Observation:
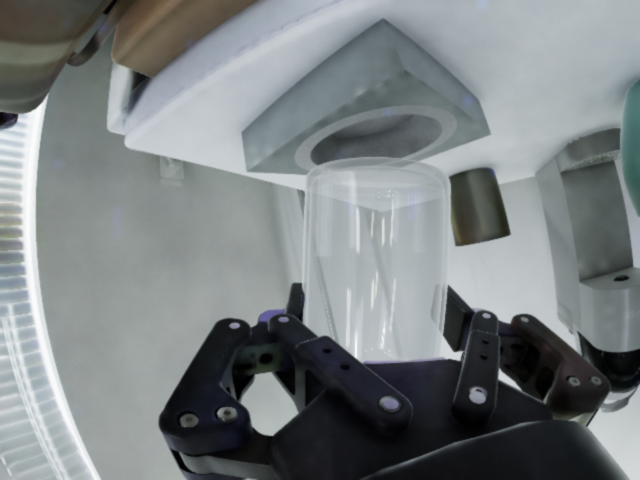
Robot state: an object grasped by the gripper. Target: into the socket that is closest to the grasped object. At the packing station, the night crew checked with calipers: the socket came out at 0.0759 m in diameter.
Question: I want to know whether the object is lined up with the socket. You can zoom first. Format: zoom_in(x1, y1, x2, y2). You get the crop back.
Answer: zoom_in(210, 60, 560, 410)
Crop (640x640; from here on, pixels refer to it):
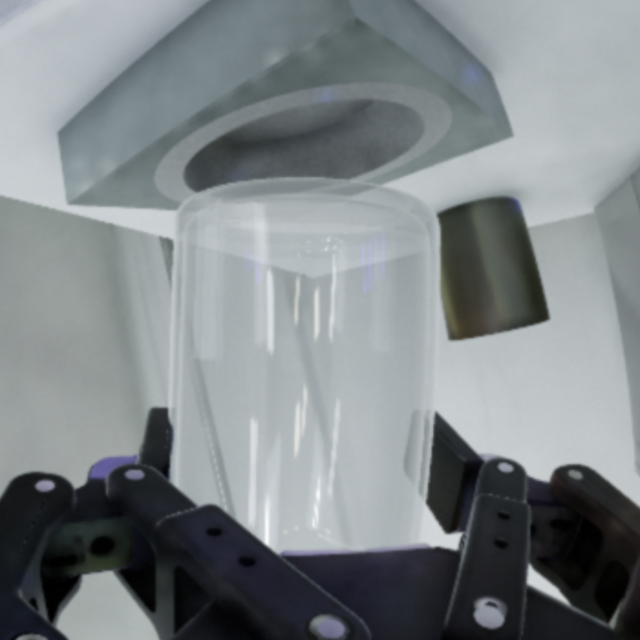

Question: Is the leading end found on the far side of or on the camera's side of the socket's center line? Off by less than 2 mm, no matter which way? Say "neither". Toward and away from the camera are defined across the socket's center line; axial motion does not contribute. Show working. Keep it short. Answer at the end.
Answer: Leading end at (306,204), socket at (305,157)
Gap along the axis ≈ 17.2 mm
Pushed straight in, it lands at (293,149)
Its miss has a component of 10.4 px towards the camera
Scale that way ≈ 1.11 px/mm
Offset = 10.4 / 1.11 = 9.4 mm
Answer: Camera's side

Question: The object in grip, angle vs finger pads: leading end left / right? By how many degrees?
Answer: 0°

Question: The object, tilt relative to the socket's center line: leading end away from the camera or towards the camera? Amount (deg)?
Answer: 2° towards
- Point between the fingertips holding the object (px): (291,426)
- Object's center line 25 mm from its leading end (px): (305,292)
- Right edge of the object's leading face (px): (427,207)
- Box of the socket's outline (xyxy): [183, 99, 424, 198]
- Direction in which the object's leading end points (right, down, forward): [0.03, -1.00, -0.03]
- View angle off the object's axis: 78°
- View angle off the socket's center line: 71°
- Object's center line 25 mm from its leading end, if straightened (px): (326,290)
